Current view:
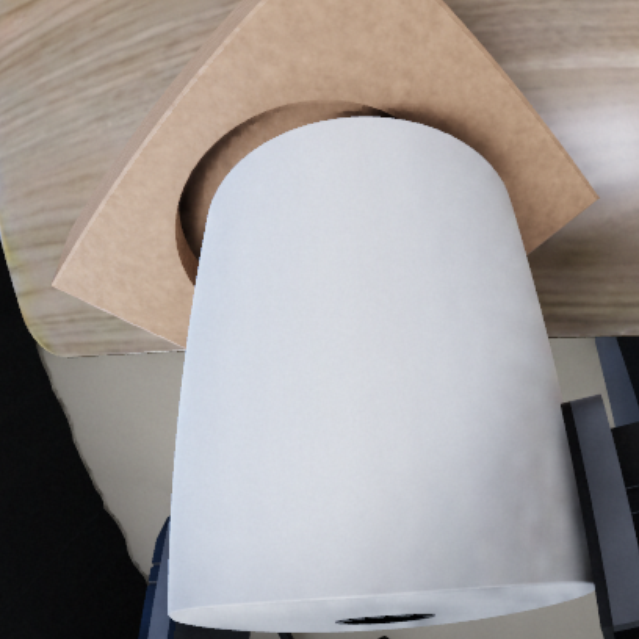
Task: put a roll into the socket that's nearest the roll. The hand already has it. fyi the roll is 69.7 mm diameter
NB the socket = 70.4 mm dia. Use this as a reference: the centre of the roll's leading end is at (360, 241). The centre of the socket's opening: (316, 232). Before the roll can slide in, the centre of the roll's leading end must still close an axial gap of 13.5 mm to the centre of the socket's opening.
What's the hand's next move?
Swing the roll's tail end 11 degrees to the right and 10 degrees nearer to the camera, pivoting on its leading end. Move the roll 9.4 mm to the left and 3.5 mm further from the camera. Then slide it straight in.
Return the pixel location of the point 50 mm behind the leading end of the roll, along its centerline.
(372, 448)
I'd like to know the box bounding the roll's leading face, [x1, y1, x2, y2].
[207, 116, 512, 326]
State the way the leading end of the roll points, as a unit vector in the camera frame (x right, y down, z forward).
[-0.09, -0.88, 0.48]
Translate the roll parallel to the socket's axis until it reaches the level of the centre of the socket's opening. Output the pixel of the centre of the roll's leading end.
(350, 210)
